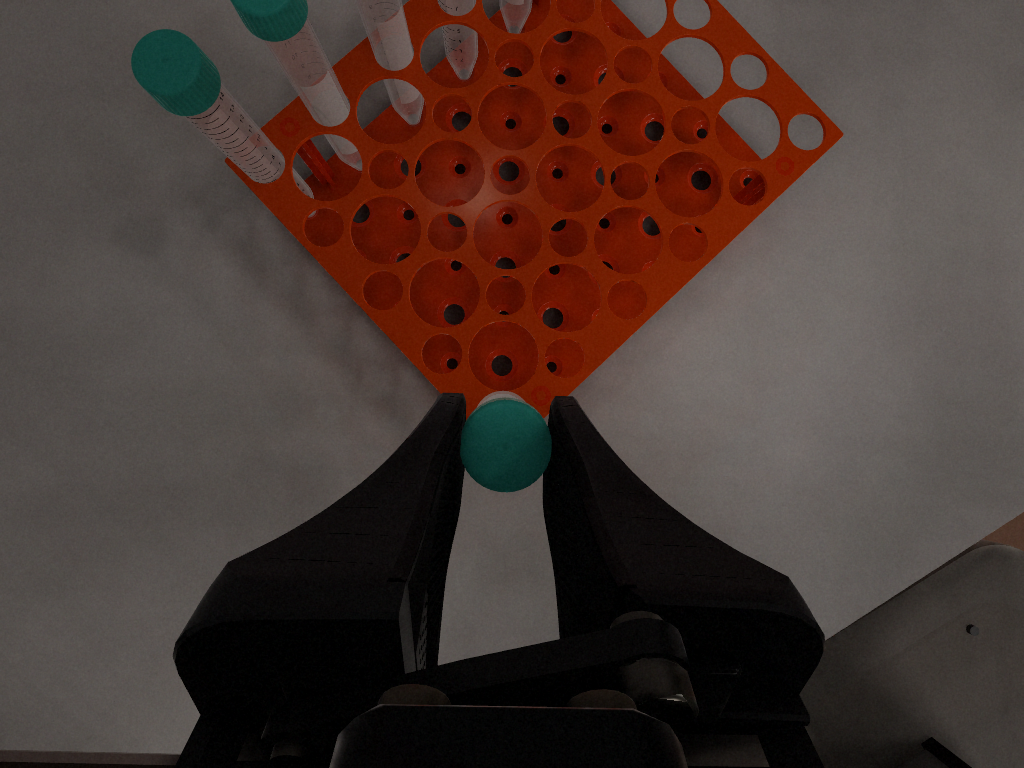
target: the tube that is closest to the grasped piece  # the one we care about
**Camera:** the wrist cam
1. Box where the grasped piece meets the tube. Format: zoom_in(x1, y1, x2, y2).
zoom_in(430, 340, 610, 520)
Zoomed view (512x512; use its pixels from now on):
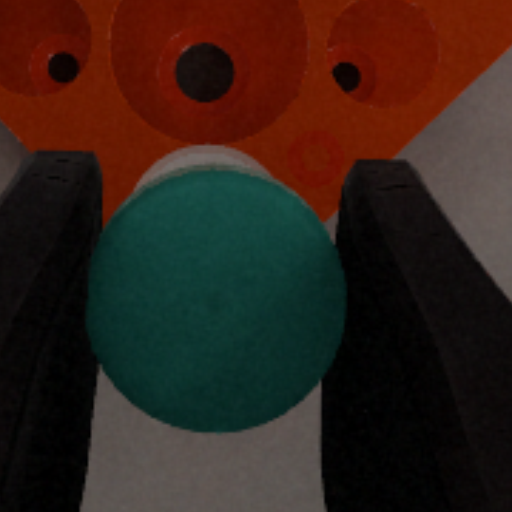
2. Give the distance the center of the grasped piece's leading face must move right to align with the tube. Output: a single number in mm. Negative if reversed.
-0.2
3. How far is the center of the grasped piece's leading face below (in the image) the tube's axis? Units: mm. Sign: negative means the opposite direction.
4.6
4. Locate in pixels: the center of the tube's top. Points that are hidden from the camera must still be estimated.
(207, 226)
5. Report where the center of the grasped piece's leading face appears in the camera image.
(214, 290)
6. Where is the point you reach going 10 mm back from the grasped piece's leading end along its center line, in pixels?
(215, 301)
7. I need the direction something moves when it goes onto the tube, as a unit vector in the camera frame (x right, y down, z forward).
[-0.03, 0.04, 1.00]
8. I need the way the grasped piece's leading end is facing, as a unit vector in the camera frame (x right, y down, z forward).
[-0.02, 0.03, 1.00]
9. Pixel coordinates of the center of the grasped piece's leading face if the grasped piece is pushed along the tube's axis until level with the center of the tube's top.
(209, 271)
